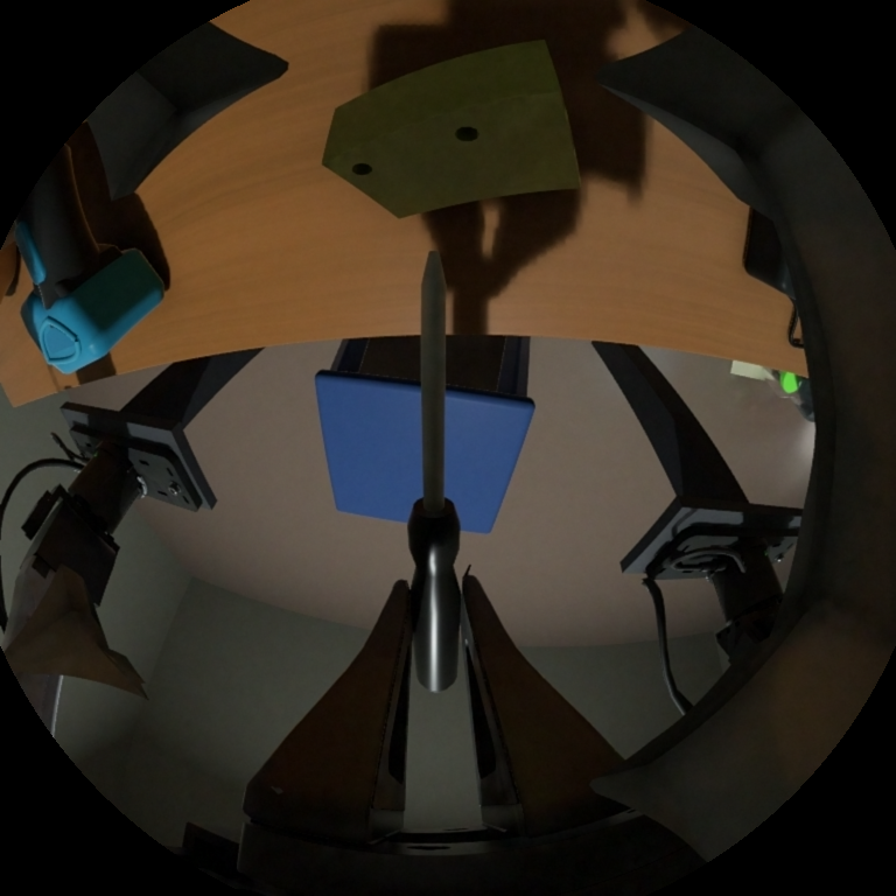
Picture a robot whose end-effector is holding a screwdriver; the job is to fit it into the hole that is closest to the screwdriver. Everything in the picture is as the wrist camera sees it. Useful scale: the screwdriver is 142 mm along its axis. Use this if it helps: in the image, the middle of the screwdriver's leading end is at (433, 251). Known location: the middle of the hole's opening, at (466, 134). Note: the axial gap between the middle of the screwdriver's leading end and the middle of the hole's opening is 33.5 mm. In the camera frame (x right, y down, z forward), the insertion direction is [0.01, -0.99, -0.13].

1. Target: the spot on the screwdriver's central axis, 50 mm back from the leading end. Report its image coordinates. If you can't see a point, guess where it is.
(433, 484)
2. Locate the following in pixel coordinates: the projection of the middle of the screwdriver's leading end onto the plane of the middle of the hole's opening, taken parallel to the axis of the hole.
(437, 134)
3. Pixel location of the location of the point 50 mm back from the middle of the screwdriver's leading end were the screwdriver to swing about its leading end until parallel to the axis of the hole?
(431, 509)
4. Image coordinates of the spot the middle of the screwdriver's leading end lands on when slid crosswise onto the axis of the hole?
(468, 251)
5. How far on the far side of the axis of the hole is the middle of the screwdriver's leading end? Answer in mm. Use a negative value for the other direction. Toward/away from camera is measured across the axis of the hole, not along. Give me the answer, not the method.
0
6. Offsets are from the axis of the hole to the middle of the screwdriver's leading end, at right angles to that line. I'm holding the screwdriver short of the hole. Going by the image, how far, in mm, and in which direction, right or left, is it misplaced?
7 mm, left
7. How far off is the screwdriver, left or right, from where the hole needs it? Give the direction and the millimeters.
7 mm left
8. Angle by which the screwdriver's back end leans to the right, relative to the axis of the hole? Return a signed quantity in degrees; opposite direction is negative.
0
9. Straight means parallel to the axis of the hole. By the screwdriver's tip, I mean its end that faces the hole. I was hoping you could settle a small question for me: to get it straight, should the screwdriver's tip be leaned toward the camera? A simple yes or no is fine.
No
